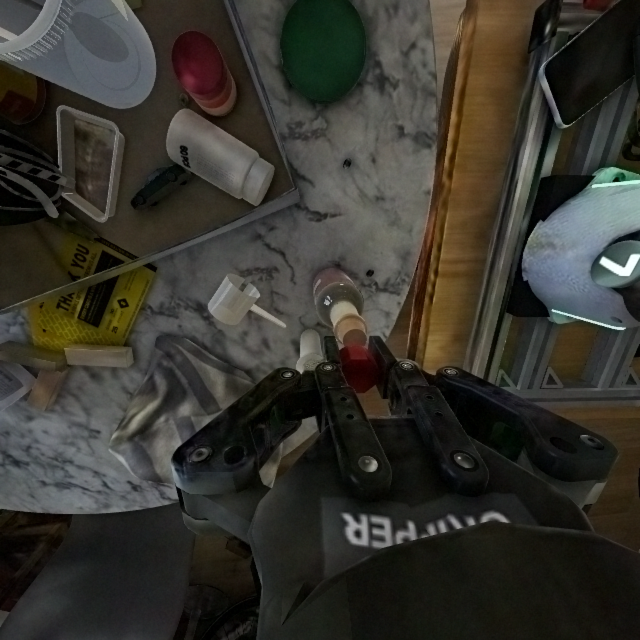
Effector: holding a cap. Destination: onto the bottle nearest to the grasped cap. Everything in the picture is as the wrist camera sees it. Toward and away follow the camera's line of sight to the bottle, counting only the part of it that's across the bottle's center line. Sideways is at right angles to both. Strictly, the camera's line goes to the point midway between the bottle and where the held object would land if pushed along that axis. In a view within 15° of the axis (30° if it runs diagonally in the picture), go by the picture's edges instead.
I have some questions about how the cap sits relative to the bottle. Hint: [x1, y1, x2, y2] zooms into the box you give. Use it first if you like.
[290, 290, 390, 390]
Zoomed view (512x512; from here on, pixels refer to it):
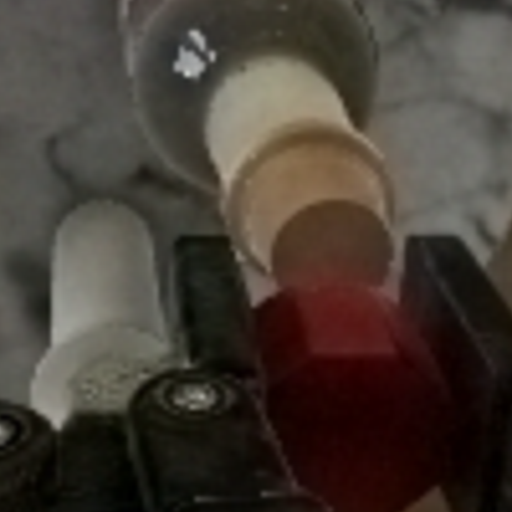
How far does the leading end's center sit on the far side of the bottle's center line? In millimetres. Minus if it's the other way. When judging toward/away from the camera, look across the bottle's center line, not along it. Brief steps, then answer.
Leading end at (322, 368), bottle at (331, 257)
Gap along the axis ≈ 34.4 mm
Pushed straight on, it lands at (280, 249)
Its miss has a component of 26.3 px toward the camera
Scale that way ≈ 6.44 px/mm
Offset = 26.3 / 6.44 = 4.1 mm
Answer: -4.1
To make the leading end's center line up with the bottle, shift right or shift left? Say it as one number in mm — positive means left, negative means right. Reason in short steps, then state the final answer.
Leading end at (322, 368), bottle at (331, 257)
Gap along the axis ≈ 34.4 mm
Pushed straight on, it lands at (280, 249)
Its miss has a component of 44.7 px left
Scale that way ≈ 7.13 px/mm
Offset = 44.7 / 7.13 = 6.3 mm
Answer: -6.3
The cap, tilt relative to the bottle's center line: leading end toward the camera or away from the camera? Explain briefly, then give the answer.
Leading end at (322, 368)
10 mm back along its center line: (338, 419)
If it were straight, that would be at (338, 412)
The difference has a component of 6.4 px away from the camera
At about 7.88 px/mm, that's 6.4 / 7.88 = 0.8 mm
Its tail end leans asin(0.8 / 10) = 5° that way, so its leading end points toward the camera
Answer: Toward
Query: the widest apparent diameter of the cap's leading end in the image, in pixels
202 px
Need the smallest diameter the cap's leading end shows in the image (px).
169 px
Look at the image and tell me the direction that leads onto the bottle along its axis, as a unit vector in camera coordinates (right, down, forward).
[-0.06, -0.34, 0.94]
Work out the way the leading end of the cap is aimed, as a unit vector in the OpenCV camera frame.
[-0.06, -0.42, 0.91]
